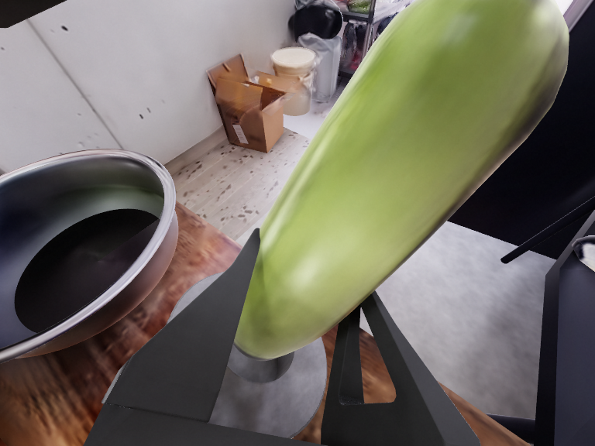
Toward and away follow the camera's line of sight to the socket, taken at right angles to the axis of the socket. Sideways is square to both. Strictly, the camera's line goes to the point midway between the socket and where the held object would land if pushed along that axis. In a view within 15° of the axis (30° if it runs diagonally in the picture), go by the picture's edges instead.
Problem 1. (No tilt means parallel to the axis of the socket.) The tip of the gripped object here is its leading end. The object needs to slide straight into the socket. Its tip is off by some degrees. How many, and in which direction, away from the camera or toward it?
2 degrees, away from the camera.
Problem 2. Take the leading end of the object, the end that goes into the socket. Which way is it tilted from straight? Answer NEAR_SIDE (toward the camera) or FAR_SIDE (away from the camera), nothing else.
FAR_SIDE
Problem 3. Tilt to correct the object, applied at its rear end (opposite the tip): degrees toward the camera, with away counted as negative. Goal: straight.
-2°
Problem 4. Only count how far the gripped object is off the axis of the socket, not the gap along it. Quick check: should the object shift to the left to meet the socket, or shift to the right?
It should shift to the right.
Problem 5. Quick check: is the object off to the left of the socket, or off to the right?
It's off to the left.
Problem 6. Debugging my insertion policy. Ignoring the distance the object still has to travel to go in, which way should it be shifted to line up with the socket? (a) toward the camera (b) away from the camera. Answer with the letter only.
b
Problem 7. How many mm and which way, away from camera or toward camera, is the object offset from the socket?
2.4 mm toward the camera.
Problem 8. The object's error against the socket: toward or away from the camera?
Toward
